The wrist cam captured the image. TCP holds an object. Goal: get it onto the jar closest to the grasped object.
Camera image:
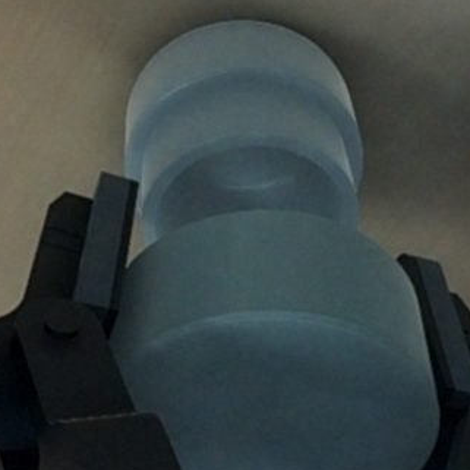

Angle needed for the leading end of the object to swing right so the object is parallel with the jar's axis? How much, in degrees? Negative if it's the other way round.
-3

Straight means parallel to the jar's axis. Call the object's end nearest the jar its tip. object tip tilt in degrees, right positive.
3

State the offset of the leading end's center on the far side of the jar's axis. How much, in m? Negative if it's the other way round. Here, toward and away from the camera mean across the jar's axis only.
-0.0053

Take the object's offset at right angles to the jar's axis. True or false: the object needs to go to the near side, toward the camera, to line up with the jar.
False

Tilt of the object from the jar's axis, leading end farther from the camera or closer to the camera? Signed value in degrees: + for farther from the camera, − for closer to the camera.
0
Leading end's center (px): (263,331)
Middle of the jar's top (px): (251,225)
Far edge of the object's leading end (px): (274,430)
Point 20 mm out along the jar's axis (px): (258,292)
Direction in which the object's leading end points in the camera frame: [-0.04, -0.66, 0.75]
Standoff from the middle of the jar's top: 0.0358 m
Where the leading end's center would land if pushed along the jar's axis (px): (249,204)
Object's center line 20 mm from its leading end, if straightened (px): (273,422)
